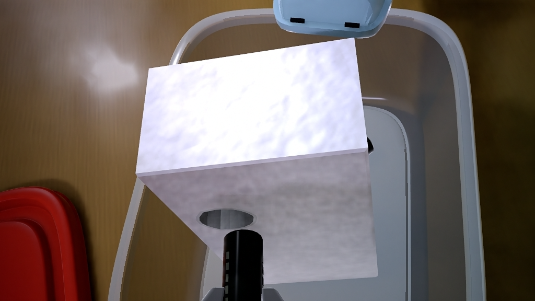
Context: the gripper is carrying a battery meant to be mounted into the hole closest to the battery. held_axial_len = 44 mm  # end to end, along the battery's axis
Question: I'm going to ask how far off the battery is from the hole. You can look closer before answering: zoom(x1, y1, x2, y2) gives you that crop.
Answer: zoom(170, 141, 330, 301)
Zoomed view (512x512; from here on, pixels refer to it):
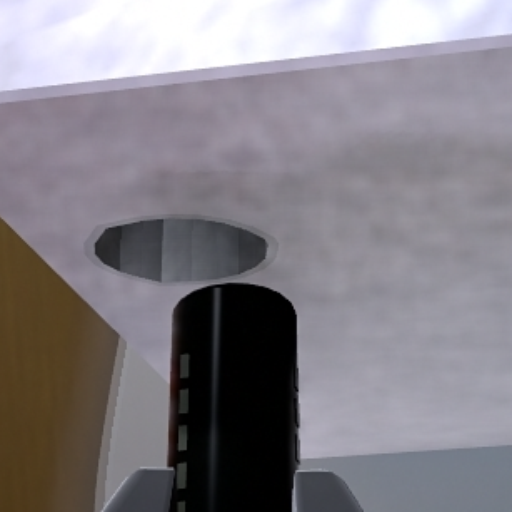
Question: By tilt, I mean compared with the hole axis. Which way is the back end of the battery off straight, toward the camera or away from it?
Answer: Toward the camera, by 10.3°.
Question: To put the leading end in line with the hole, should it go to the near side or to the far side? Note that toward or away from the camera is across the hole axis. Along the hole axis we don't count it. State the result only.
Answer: Far side
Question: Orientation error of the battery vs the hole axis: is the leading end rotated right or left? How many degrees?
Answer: 0.0°
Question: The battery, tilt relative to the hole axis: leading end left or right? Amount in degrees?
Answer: 0.0°
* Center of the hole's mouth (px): [179, 251]
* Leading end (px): [234, 297]
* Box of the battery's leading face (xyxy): [174, 266, 294, 327]
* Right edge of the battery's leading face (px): [294, 298]
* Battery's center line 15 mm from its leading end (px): [233, 469]
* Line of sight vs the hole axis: 69.0°
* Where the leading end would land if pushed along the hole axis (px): [235, 232]
